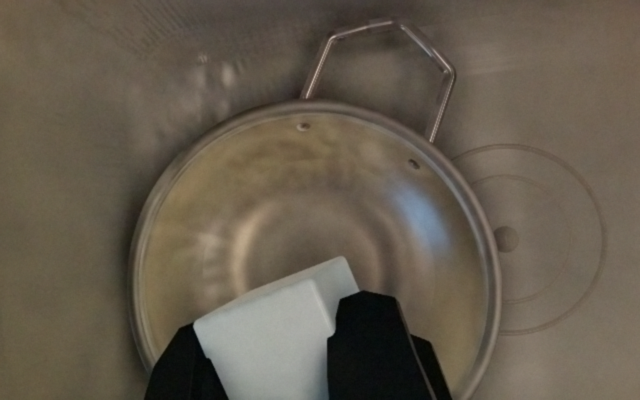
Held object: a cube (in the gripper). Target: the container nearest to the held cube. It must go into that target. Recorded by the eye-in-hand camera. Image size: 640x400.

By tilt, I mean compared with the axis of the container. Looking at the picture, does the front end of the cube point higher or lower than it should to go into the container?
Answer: higher
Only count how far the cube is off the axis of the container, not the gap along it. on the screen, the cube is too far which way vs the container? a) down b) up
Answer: a
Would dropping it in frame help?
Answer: No
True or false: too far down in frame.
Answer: True
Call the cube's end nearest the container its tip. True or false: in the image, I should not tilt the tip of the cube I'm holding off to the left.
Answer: False
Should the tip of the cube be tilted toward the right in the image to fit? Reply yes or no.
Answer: no
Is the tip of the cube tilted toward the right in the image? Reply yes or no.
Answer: yes
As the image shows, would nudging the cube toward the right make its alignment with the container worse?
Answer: Yes
